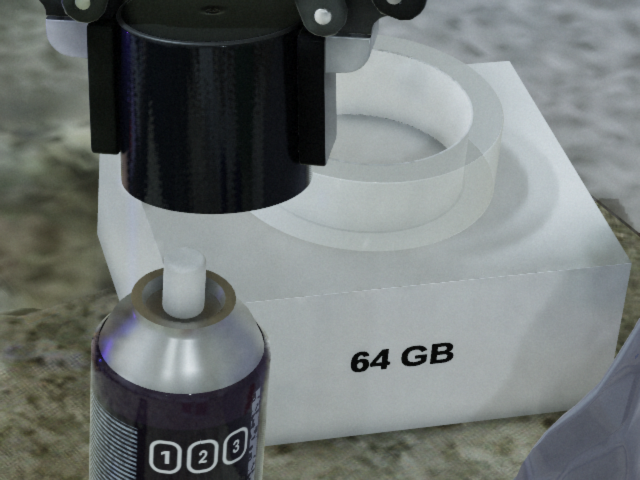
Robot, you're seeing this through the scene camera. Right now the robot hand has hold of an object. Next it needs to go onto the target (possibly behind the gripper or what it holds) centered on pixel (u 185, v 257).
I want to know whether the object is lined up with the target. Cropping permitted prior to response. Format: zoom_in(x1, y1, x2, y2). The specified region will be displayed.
zoom_in(40, 60, 400, 420)
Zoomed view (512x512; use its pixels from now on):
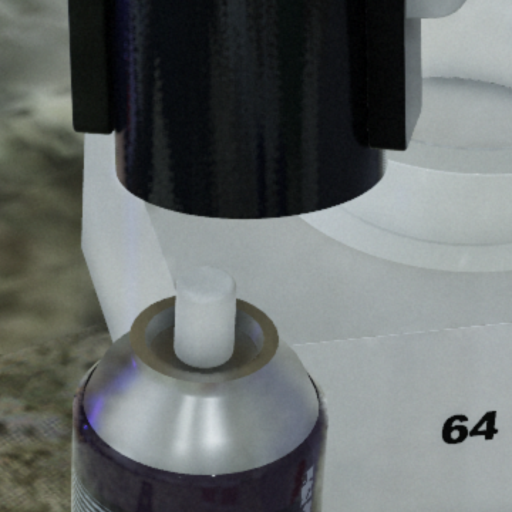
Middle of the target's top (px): [207, 280]
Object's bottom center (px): [251, 165]
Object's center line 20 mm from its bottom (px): [249, 67]
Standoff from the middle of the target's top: 33.1 mm
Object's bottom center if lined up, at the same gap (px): [215, 142]
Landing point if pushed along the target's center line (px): [242, 304]
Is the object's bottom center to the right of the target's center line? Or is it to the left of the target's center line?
Right
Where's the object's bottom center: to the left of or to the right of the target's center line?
Right
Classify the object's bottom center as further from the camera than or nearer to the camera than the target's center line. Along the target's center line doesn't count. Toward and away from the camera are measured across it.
Nearer
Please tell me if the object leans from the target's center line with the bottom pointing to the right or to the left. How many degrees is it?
5° right
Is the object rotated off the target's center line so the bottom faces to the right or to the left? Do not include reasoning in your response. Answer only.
Right
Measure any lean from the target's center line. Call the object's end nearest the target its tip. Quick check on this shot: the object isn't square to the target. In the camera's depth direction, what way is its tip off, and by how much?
Toward the camera, 12°
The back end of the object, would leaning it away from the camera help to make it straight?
No
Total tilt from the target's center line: 13°
